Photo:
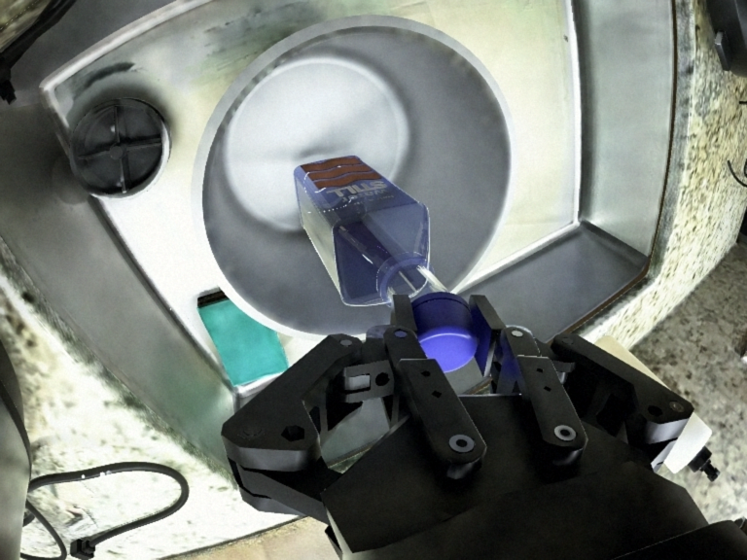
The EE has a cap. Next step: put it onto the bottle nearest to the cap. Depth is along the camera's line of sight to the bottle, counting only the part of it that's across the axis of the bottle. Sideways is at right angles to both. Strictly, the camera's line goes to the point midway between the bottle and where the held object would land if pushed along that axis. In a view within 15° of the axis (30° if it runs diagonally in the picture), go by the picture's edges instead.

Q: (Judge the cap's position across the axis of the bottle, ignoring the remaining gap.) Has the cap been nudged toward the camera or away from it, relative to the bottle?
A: Toward it
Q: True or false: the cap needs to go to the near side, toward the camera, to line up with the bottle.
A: False
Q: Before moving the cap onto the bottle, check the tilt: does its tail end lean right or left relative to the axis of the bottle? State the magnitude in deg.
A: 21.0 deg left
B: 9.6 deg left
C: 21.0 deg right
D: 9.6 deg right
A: A
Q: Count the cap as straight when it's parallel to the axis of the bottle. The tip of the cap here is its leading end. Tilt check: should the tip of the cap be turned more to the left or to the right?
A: left
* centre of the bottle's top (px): (427, 307)
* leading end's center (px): (437, 317)
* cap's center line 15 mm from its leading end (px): (441, 341)
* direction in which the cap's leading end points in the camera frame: [0.01, -0.63, 0.78]
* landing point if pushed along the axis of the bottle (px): (426, 304)
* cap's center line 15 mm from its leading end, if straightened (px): (453, 337)
